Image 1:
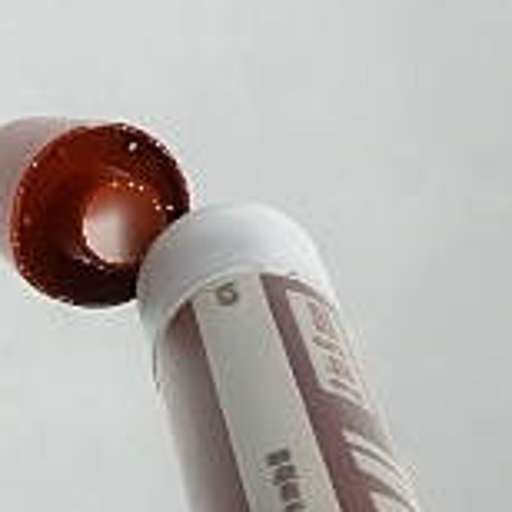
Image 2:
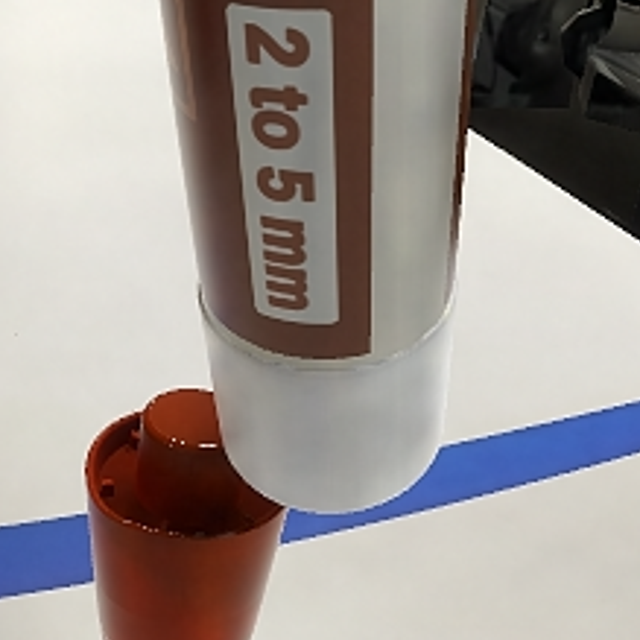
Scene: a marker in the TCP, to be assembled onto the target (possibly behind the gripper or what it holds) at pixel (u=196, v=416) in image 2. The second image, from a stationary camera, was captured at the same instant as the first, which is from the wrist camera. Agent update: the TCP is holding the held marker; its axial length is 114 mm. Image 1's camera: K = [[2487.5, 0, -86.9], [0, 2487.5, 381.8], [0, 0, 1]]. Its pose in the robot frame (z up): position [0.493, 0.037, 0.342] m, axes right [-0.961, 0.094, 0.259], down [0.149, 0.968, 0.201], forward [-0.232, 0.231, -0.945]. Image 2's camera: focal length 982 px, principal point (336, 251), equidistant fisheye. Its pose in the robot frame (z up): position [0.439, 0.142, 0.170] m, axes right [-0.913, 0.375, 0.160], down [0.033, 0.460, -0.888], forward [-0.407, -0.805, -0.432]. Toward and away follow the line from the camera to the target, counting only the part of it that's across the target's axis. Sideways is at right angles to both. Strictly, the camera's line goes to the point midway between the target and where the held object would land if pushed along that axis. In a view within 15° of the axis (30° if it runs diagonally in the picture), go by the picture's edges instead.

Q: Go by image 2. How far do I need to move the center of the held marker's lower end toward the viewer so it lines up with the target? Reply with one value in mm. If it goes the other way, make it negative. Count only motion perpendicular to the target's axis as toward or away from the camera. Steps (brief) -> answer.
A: Image 2: leading end at (331, 422), target at (196, 416)
Image 1: leading end at (229, 287), target at (122, 224)
Let g be the gap along the axis, d the offset away from image 2's camera, and s the offset to the right in image 2
s ≈ 11.1 mm
In image 2 it looks 0.7 mm out along the axis: 0.81 g + 0.59 d - 0.05 s = 0.7
In image 1 it looks 1.6 mm across the axis (down is positive): -1.0 d - 0.09 s = 1.6
Solving: g = 3.4 mm, d = -2.6 mm
=> -2.6

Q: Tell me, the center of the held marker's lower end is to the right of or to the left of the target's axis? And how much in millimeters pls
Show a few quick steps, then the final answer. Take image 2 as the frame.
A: Leading end at (331, 422), target at (196, 416)
Gap along the axis ≈ 3.4 mm
Pushed straight on, it lands at (325, 455)
Its miss has a component of 133.8 px to the right
Scale that way ≈ 12.11 px/mm
Offset = 133.8 / 12.11 = 11.0 mm
=> 11.0 mm right

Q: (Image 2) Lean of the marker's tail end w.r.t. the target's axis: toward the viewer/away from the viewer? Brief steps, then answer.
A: If it were straight, the marker would be seen about 55° from end-on
It's seen about 38° from end-on
Its tail end leans 55 - 38 = 17° toward the viewer, so its leading end points away from the viewer
=> Toward

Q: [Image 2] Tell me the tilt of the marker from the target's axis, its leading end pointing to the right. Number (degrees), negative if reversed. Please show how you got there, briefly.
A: Leading end at (331, 422)
30 mm back along its center line: (321, 106)
If it were straight, that would be at (403, 56)
The difference has a component of 78.2 px to the left
At about 15.92 px/mm, that's 78.2 / 15.92 = 4.9 mm
Its tail end leans asin(4.9 / 30) = 9° that way, so its leading end points to the right
=> 9
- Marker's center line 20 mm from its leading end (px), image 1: (257, 375)
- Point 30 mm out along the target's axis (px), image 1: (243, 274)
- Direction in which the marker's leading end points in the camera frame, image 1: [-0.01, -0.42, 0.91]
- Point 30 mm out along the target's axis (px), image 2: (237, 68)
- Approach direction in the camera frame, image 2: [-0.16, 0.89, 0.43]
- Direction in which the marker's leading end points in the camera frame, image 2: [0.02, 0.74, 0.67]
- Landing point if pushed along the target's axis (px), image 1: (215, 281)
